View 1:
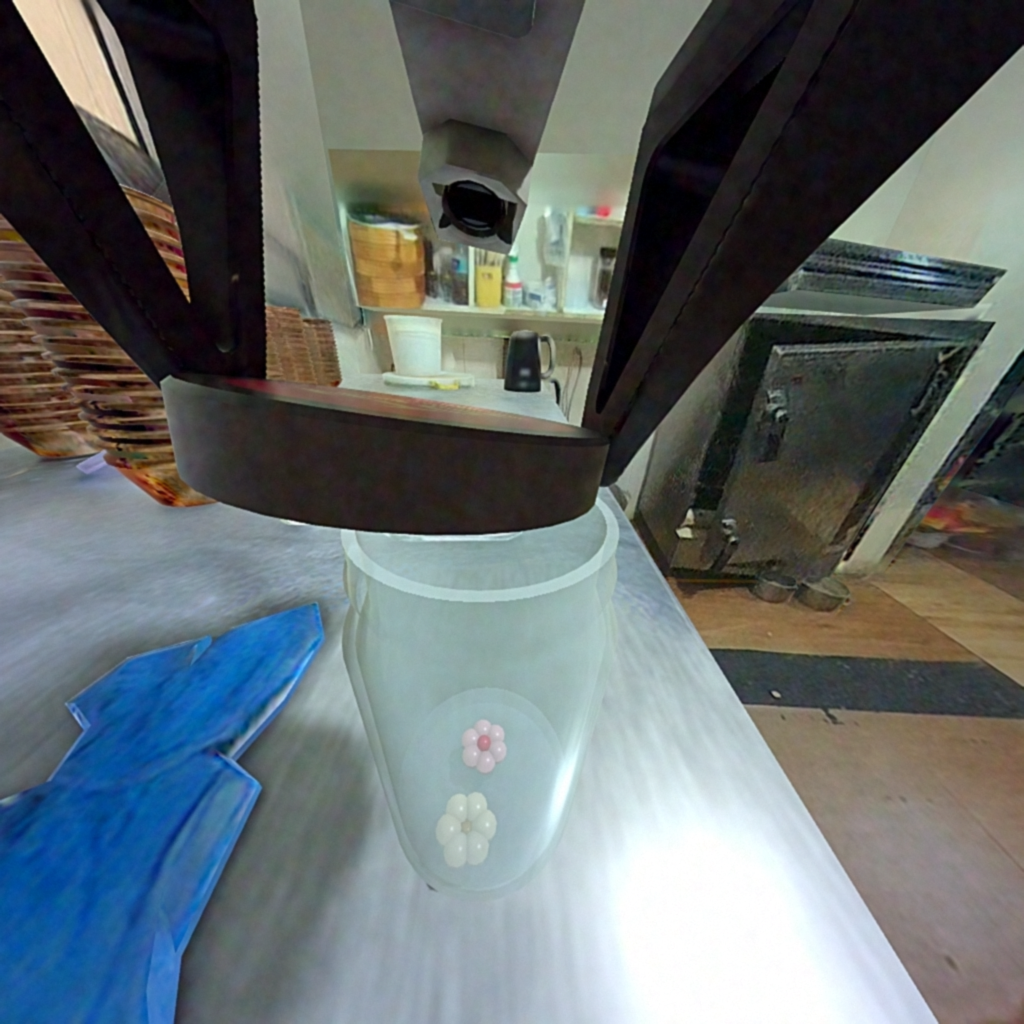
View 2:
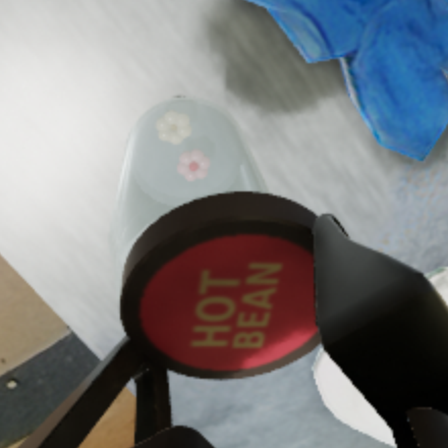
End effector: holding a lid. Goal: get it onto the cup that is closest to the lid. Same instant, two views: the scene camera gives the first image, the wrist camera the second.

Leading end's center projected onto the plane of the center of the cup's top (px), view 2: (228, 259)
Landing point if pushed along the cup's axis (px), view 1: (427, 511)
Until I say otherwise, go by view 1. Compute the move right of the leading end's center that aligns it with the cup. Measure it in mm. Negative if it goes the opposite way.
+13.0
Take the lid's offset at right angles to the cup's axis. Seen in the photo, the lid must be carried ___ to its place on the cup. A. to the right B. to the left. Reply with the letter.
A
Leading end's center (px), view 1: (423, 463)
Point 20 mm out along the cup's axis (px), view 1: (485, 421)
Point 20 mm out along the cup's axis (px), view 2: (206, 322)
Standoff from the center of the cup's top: 11.3 mm
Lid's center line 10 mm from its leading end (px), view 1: (426, 414)
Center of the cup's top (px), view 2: (201, 282)
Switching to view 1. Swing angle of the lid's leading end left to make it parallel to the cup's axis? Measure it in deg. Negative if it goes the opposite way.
-8
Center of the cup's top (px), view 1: (485, 509)
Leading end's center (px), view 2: (233, 279)
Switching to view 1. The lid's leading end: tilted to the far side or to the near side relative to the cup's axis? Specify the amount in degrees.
Near side, 7°
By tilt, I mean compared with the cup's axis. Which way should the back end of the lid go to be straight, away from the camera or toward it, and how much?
Toward the camera, 7 degrees.
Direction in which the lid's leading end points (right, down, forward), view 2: [-0.11, -0.47, 0.88]
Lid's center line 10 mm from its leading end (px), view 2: (237, 304)
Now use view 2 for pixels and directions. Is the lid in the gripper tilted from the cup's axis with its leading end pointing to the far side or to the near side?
Near side
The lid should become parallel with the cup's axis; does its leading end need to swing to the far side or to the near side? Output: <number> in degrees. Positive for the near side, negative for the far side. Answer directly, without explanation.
-10
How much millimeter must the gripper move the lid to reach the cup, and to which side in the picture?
10.7 mm to the left
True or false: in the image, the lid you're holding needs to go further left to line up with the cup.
True
